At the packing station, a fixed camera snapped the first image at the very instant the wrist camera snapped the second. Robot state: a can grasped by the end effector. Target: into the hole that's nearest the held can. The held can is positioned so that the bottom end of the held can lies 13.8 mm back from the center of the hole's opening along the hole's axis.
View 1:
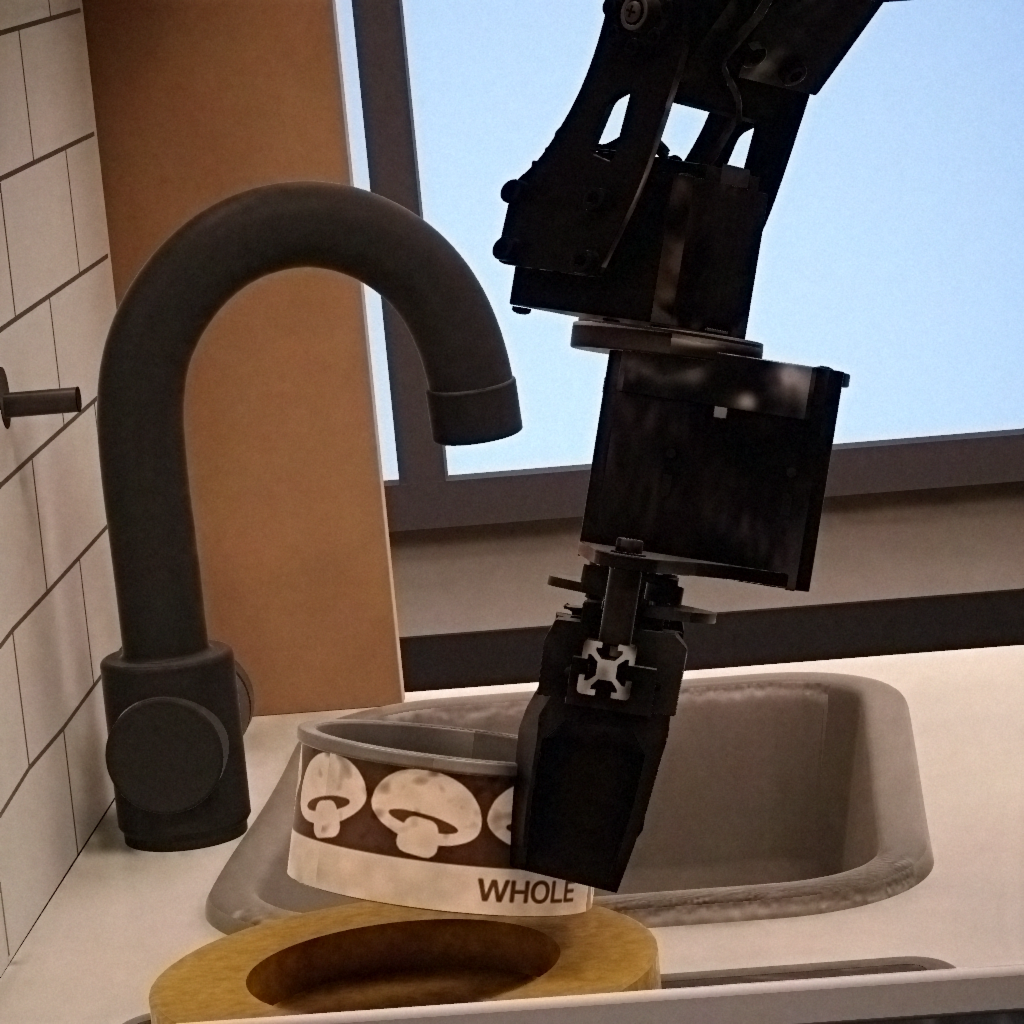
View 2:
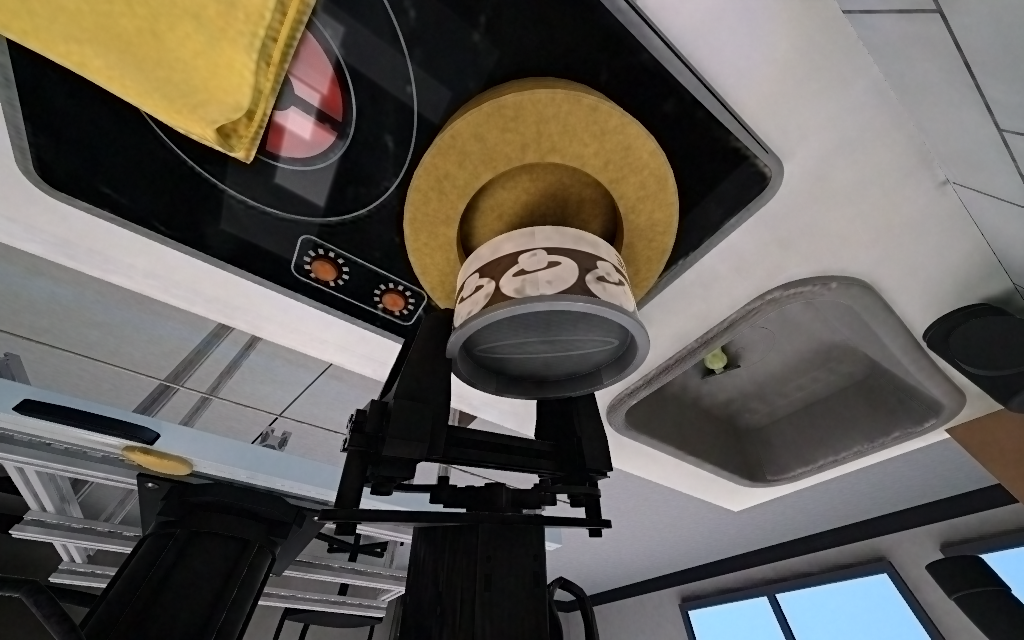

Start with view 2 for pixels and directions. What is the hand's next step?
Tilt the can's rear end 14° nearer to the camera, pivoting on its leading end. Move the can 1 mm to the right and 10 mm nearer to the camera. Then slide it straight in.

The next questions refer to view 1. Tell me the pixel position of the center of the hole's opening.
[403, 965]

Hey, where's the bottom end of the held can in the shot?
[439, 889]

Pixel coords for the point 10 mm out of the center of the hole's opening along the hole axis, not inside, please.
[398, 918]

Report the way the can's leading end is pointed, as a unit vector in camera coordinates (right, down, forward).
[-0.11, 0.99, 0.04]

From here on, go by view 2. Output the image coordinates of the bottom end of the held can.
[540, 291]

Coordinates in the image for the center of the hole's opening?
[539, 249]

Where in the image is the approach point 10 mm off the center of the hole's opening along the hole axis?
[541, 262]

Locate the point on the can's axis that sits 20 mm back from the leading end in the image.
[544, 335]

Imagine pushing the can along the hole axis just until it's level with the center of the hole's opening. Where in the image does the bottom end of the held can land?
[538, 271]

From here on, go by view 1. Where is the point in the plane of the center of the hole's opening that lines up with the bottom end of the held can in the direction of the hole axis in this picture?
[446, 954]

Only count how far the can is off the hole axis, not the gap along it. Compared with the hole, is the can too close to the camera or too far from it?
Too far
